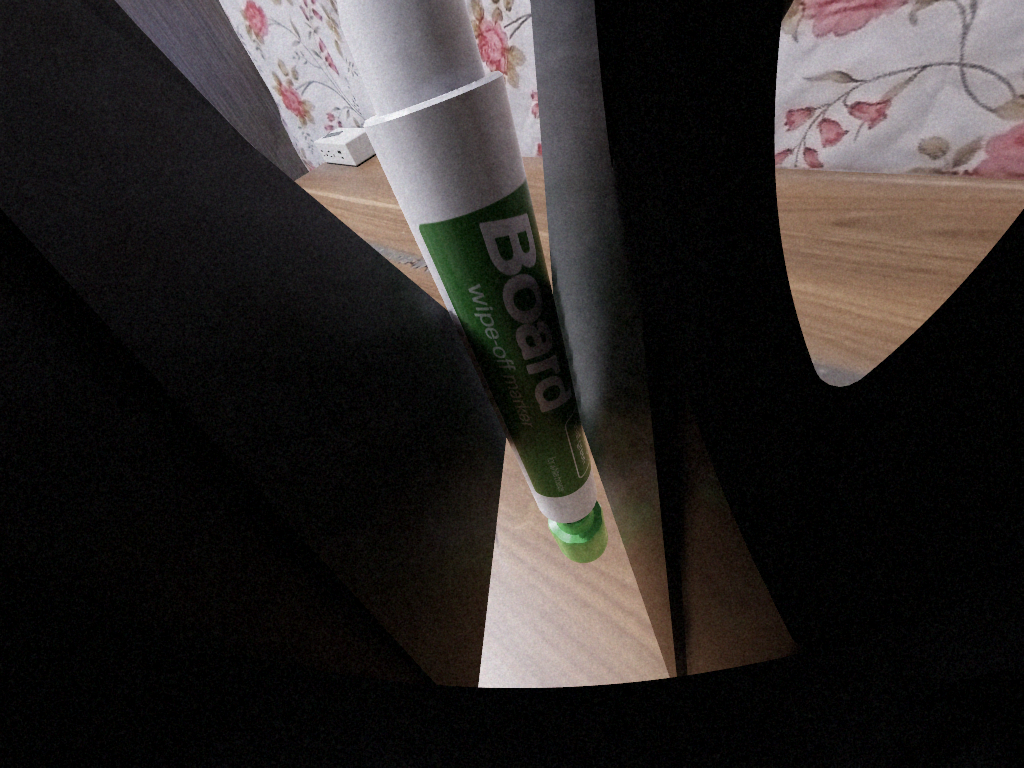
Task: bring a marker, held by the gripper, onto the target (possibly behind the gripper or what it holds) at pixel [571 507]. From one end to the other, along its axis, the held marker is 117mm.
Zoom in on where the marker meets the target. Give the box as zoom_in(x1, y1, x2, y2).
zoom_in(510, 390, 670, 550)
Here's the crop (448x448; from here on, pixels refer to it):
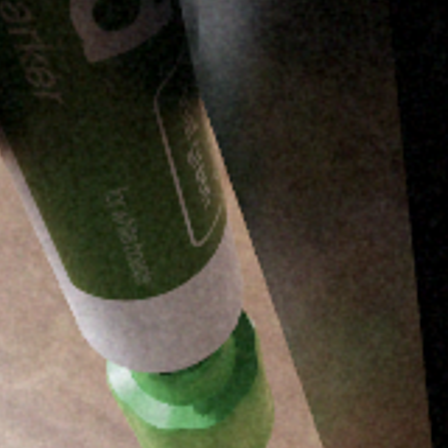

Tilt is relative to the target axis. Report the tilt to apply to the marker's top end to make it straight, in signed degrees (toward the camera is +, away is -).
+8°

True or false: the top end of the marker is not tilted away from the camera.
False

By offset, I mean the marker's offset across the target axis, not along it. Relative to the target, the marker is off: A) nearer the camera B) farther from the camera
B

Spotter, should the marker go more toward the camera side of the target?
Yes

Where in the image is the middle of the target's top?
[172, 329]

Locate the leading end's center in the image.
[158, 293]

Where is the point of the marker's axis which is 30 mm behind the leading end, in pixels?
[94, 105]

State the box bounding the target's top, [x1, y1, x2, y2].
[121, 279, 225, 382]

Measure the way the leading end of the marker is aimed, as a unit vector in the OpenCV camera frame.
[0.27, 0.71, 0.65]

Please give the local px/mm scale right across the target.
9.7

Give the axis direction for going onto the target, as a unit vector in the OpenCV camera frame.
[0.25, 0.61, 0.75]

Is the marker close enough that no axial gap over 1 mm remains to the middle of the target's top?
No

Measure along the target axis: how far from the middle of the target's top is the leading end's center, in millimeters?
4.6 mm

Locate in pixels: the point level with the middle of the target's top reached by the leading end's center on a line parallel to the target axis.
[164, 311]

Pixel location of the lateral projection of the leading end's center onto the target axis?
[166, 312]

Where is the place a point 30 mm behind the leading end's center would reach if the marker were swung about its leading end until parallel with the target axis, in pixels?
[104, 148]
